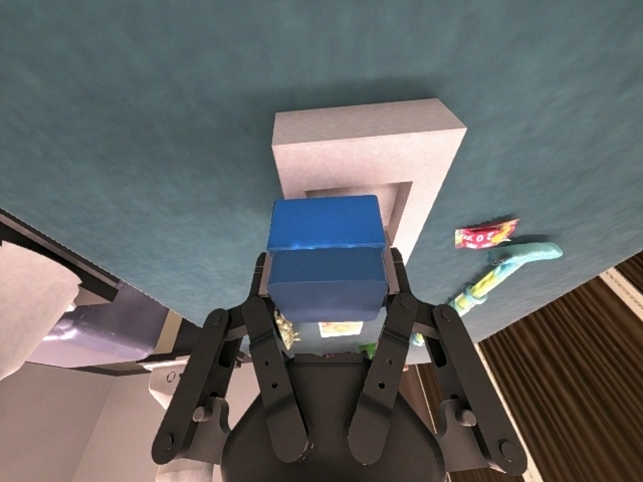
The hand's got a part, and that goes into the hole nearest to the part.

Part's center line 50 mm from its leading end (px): (328, 294)
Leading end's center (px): (327, 230)
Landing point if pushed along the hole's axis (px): (327, 225)
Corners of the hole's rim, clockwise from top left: (303, 190), (413, 180), (392, 246), (313, 253)
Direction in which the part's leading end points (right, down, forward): [0.01, -0.80, 0.61]

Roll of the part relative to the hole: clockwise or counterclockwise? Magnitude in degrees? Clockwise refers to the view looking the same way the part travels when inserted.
Counterclockwise, 1°
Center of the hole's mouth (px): (355, 223)

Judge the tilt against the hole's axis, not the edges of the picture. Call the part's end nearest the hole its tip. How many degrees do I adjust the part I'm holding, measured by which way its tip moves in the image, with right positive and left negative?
-5°

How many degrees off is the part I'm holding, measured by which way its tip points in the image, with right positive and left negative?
5°
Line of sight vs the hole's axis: 49°

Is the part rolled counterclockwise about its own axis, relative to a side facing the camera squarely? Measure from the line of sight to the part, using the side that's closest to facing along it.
Yes
